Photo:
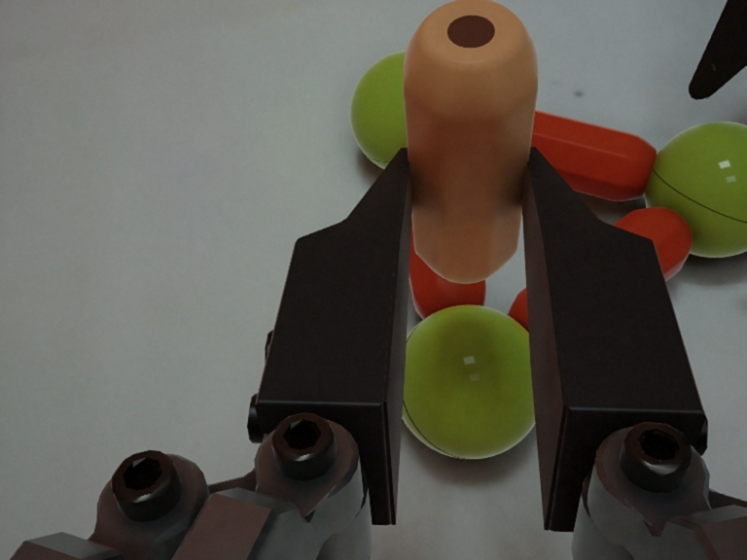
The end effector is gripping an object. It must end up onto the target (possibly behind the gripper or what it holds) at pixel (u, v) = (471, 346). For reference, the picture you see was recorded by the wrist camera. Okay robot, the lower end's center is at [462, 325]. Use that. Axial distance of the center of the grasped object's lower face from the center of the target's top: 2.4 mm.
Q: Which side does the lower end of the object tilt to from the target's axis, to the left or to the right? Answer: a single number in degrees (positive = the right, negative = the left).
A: 0.8
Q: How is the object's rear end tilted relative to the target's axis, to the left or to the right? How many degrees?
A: Left, 0.8°
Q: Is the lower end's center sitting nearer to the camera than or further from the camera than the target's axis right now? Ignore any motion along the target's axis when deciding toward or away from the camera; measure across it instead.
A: Further
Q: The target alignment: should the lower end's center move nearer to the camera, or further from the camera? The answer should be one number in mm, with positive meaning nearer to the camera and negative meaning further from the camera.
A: 3.5
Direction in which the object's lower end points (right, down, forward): [0.08, 0.53, 0.84]
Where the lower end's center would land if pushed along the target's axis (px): [462, 330]
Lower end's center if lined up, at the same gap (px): [472, 340]
